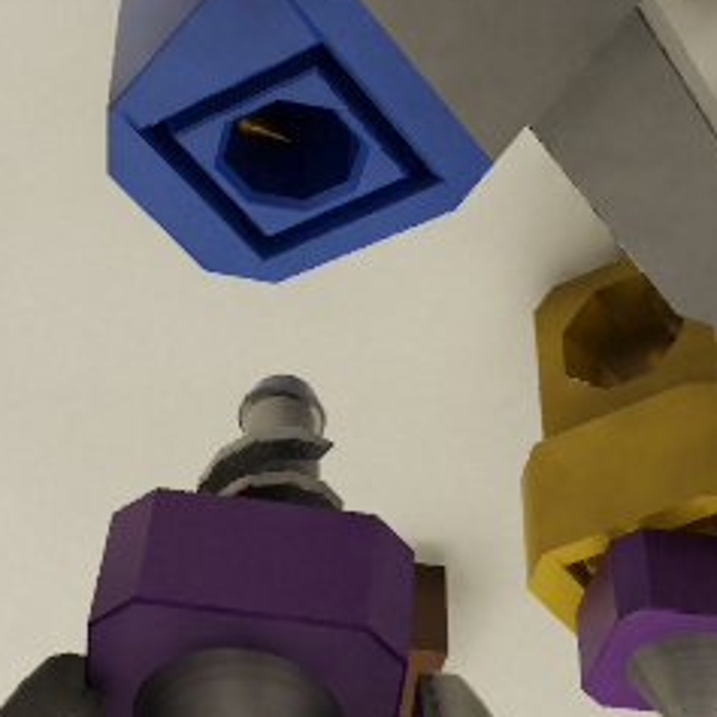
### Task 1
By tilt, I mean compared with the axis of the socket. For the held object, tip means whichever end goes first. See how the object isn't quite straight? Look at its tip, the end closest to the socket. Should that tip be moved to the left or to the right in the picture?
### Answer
Left
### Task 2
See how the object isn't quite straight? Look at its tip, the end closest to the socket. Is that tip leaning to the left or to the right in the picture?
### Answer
Right
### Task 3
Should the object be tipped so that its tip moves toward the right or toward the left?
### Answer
Its tip should move toward the left.
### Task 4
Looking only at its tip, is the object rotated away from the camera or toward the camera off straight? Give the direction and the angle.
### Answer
Away from the camera, 11°
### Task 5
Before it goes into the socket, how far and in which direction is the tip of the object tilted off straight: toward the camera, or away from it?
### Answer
11° away from the camera
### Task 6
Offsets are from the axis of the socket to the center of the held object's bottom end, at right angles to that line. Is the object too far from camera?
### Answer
No
